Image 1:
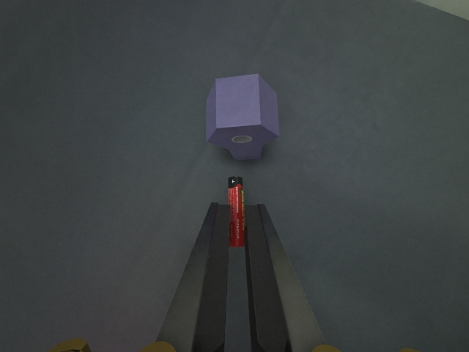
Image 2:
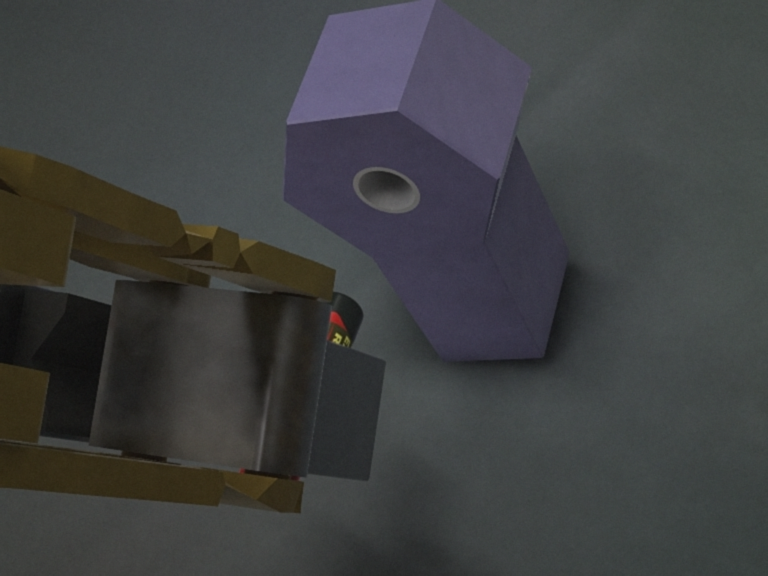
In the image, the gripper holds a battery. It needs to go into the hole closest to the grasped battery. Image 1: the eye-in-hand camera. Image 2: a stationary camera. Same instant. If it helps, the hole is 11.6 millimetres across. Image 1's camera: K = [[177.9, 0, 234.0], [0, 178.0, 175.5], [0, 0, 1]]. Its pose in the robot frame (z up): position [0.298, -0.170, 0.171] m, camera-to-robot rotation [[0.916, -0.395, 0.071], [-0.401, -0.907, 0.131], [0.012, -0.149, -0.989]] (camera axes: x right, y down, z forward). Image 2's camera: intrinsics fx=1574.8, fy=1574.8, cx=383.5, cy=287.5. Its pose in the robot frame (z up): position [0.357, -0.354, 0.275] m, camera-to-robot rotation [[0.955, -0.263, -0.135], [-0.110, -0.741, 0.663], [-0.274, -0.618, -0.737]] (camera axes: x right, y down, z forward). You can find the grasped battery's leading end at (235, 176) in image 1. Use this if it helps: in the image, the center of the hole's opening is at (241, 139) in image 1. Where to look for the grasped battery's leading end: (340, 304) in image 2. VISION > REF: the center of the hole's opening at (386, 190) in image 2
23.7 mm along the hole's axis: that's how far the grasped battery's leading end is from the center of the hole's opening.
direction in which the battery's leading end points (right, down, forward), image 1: [-0.02, -0.97, 0.24]
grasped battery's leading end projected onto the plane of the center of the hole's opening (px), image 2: (372, 211)
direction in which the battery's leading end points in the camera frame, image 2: [0.29, -0.73, 0.63]
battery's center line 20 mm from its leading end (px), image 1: (236, 206)
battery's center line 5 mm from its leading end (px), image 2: (332, 323)
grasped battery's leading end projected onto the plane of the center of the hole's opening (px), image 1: (234, 142)
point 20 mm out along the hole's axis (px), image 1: (242, 169)

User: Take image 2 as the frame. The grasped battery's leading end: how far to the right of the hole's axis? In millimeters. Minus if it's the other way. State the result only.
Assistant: -1.3

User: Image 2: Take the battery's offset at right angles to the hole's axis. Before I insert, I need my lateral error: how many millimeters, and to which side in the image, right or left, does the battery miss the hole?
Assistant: 1.3 mm, left

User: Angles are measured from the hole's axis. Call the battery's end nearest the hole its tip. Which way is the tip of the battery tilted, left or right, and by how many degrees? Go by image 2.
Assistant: Right, 3 degrees

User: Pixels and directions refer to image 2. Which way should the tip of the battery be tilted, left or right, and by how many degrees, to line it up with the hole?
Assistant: Left, 3 degrees

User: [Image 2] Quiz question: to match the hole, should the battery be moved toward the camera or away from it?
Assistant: Toward it

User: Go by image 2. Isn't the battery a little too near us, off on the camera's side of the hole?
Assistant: No
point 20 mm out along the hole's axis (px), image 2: (359, 269)

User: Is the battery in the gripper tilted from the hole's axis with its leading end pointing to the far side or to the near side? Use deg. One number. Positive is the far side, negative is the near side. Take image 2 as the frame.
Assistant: 5

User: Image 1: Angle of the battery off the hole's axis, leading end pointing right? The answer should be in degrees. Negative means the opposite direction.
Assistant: 0
